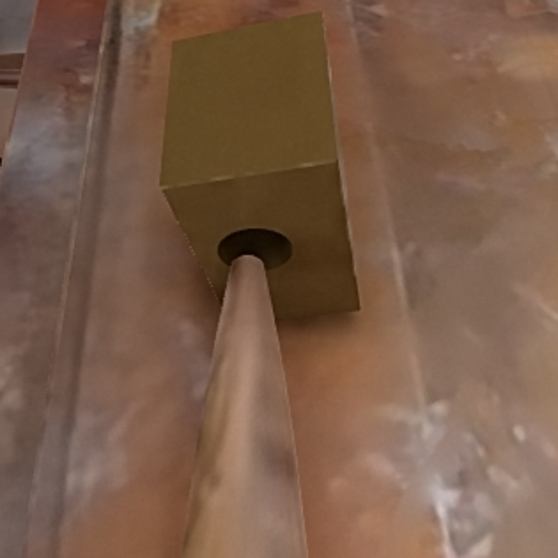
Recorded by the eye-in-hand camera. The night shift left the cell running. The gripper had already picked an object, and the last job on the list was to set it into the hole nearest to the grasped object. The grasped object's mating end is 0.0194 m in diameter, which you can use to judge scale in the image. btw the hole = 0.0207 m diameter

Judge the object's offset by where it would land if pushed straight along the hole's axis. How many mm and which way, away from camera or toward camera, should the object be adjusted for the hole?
2.1 mm away from the camera.

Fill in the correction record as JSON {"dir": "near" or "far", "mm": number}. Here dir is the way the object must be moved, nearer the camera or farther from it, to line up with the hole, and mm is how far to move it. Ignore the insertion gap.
{"dir": "far", "mm": 2.1}

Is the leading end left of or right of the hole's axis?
Left

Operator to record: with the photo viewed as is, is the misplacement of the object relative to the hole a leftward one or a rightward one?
Leftward

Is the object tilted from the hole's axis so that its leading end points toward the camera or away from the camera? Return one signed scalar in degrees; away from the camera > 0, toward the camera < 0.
0

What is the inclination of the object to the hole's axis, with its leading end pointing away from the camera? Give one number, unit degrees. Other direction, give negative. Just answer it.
0

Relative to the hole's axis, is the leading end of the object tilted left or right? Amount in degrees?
Right, 1°

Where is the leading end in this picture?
(247, 258)

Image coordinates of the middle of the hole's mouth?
(255, 251)

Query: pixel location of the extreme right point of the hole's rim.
(293, 250)

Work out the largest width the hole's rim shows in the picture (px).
76 px

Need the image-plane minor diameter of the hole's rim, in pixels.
43 px

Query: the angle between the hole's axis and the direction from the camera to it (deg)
55°

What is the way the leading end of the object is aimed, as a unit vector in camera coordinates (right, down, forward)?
[0.02, -0.84, 0.54]

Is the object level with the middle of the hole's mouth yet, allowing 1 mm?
No

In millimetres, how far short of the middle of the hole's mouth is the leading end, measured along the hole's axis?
4.0 mm

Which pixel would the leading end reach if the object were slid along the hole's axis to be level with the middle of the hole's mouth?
(247, 246)

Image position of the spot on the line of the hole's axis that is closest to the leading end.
(255, 263)
